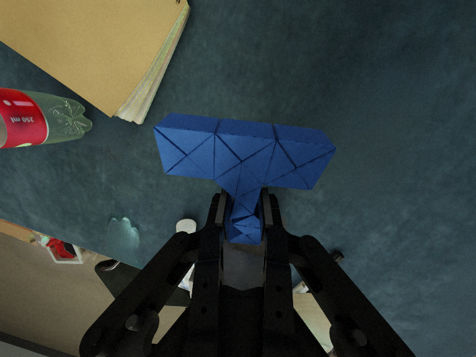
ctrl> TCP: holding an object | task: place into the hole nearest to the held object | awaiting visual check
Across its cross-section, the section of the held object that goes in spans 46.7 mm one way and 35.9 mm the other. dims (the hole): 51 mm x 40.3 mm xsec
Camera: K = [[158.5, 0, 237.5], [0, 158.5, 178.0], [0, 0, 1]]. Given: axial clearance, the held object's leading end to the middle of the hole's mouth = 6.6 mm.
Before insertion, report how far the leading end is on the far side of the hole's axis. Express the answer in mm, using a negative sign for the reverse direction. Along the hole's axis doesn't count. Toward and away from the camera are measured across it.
1.1

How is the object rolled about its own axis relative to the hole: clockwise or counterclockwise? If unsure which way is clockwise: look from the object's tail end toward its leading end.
counterclockwise

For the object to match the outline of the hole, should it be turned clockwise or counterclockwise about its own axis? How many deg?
clockwise, 8°

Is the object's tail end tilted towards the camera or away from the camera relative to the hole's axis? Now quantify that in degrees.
towards, 6°

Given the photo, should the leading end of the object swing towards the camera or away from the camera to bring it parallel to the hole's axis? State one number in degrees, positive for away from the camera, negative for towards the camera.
-6

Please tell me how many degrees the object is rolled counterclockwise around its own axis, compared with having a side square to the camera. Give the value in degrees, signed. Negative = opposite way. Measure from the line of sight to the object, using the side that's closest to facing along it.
10

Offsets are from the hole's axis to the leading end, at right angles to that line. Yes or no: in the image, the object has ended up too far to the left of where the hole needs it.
Yes

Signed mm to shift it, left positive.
-12.4 mm
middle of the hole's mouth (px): (254, 232)
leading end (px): (245, 224)
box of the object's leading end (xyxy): [228, 207, 260, 246]
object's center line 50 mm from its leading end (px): (251, 194)
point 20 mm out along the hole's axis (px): (258, 221)
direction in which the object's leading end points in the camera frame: [-0.09, 0.75, 0.66]
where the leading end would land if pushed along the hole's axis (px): (244, 228)
